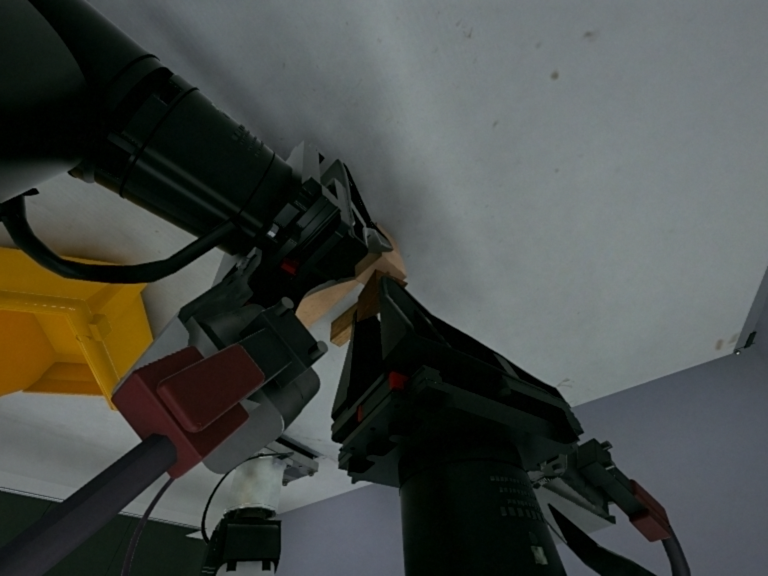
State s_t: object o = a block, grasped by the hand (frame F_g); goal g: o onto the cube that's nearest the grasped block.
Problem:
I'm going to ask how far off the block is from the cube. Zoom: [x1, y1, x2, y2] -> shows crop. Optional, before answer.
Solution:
[330, 220, 430, 320]
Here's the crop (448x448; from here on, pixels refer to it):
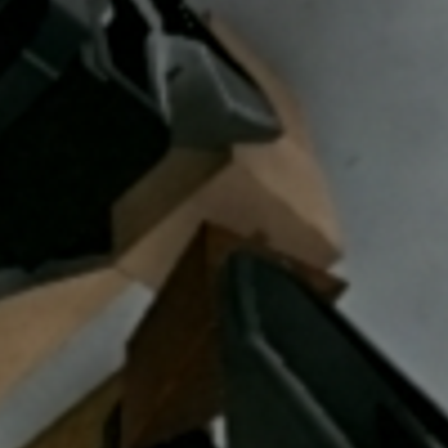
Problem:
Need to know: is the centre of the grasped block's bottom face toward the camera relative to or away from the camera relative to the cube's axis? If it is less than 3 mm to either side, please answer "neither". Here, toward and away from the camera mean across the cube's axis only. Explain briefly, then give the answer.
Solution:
Leading end at (235, 312), cube at (231, 261)
Gap along the axis ≈ 14.8 mm
Pushed straight on, it lands at (227, 261)
Its miss has a component of 0.8 px toward the camera
Scale that way ≈ 4.54 px/mm
Offset = 0.8 / 4.54 = 0.2 mm
Answer: neither
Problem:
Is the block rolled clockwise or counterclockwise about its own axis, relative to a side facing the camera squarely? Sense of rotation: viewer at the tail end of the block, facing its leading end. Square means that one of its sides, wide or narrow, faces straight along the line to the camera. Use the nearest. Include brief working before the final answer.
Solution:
Across its leading end, its midline runs from (161, 281) to (305, 340)
Square to the camera, that would run from (153, 317) to (317, 306)
So it's rolled about 32° clockwise
Answer: clockwise
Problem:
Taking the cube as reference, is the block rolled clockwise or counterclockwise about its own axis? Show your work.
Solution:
Across its leading end, its midline runs from (161, 281) to (305, 340)
Matched to the cube, that would run from (177, 264) to (289, 356)
So it's rolled about 18° counterclockwise
Answer: counterclockwise
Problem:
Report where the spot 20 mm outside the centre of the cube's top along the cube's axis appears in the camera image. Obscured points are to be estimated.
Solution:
(242, 331)
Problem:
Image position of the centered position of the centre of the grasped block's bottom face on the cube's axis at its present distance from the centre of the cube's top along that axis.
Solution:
(239, 312)
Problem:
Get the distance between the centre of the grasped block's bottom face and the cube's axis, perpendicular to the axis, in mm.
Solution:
0.8
